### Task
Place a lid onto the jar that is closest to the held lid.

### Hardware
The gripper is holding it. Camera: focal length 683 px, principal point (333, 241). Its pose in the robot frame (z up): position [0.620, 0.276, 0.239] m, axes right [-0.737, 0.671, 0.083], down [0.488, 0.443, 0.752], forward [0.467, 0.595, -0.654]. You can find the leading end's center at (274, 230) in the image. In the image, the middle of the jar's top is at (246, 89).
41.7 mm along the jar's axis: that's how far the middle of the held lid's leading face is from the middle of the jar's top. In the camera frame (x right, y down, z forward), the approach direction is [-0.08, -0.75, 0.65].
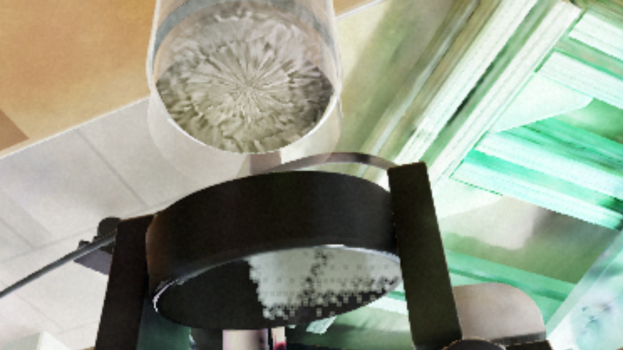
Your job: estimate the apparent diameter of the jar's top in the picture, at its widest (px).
174 px

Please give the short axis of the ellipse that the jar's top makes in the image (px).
141 px

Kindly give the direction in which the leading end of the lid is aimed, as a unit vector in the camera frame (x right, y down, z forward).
[-0.16, -0.92, 0.36]

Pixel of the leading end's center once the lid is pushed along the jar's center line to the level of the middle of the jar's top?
(269, 90)

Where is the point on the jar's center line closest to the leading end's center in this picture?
(247, 230)

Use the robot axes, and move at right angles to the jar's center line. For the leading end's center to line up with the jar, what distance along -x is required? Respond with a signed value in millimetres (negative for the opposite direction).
-3

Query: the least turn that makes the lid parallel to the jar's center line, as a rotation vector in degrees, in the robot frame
[17, -9, 0]

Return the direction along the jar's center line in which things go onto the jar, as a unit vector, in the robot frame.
[0.00, 0.00, -1.00]

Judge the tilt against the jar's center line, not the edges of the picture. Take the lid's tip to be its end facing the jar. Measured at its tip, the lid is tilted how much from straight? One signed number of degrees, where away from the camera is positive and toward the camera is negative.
-19°

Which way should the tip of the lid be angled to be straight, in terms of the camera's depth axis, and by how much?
Away from the camera, 19°

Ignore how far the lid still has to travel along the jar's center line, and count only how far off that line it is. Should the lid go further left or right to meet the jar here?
left

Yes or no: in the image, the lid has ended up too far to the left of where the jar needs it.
No

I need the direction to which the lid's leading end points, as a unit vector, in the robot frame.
[-0.16, -0.30, -0.94]

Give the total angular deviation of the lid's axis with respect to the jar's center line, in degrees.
20 degrees
